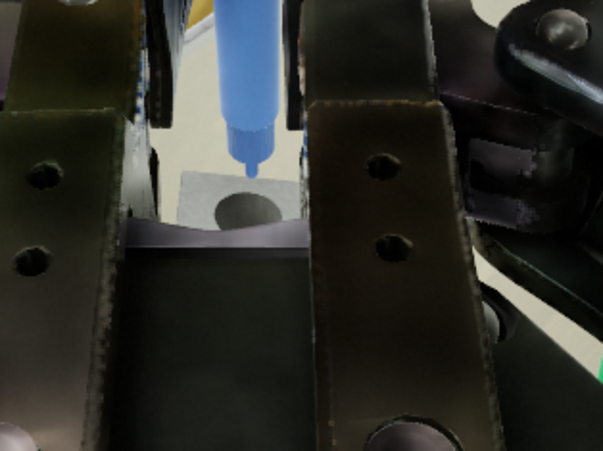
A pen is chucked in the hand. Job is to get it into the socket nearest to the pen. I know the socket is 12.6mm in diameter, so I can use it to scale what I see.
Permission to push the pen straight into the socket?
Not yet. Swing the pen's back end 5° to the right and 15° further from the camera, pivoting on its leading end. Move the pen 2.9 mm further from the camera. Then push it straight in.
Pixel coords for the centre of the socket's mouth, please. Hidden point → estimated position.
(248, 216)
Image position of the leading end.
(251, 175)
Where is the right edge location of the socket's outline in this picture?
(282, 220)
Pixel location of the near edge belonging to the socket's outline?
(245, 240)
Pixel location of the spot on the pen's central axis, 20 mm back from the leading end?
(249, 107)
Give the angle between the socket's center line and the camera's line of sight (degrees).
45
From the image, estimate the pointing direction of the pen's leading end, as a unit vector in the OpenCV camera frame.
[0.01, 0.47, 0.88]
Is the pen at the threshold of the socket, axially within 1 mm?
No
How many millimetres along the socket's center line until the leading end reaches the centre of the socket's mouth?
12.9 mm
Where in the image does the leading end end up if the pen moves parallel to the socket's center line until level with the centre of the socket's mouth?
(245, 227)
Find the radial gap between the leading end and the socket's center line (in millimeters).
2.9
